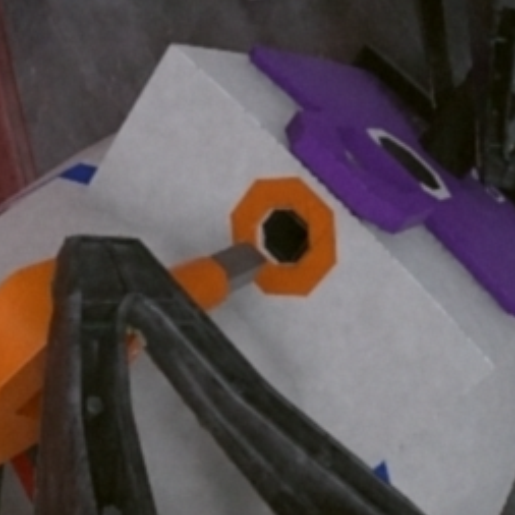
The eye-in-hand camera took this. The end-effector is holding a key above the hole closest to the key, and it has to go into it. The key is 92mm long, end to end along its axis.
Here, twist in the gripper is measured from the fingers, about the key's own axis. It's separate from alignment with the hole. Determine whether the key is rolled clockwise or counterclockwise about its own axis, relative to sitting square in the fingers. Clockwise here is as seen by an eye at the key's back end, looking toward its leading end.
counterclockwise
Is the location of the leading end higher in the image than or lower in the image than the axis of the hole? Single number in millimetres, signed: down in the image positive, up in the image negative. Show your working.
Leading end at (253, 258), hole at (281, 237)
Gap along the axis ≈ 13.0 mm
Pushed straight in, it lands at (278, 250)
Its miss has a component of 12.1 px down in the image
Scale that way ≈ 3.7 px/mm
Offset = 12.1 / 3.7 = 3.3 mm
Final answer: 3.3
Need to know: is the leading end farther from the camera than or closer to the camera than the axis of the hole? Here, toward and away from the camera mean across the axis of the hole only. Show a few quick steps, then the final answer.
Leading end at (253, 258), hole at (281, 237)
Gap along the axis ≈ 13.0 mm
Pushed straight in, it lands at (278, 250)
Its miss has a component of 6.9 px farther from the camera
Scale that way ≈ 3.18 px/mm
Offset = 6.9 / 3.18 = 2.2 mm
Final answer: farther
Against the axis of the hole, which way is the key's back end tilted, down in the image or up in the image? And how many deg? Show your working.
Leading end at (253, 258)
50 mm back along its center line: (127, 320)
If it were straight, that would be at (122, 300)
The difference has a component of 20.6 px down in the image
At about 5.04 px/mm, that's 20.6 / 5.04 = 4.1 mm
Its back end leans asin(4.1 / 50) = 5° that way, so its leading end points up in the image
Final answer: down, 5 degrees
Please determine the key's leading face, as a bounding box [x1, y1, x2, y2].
[238, 240, 270, 276]
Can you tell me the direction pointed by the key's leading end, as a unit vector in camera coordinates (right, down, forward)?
[0.60, -0.29, 0.75]
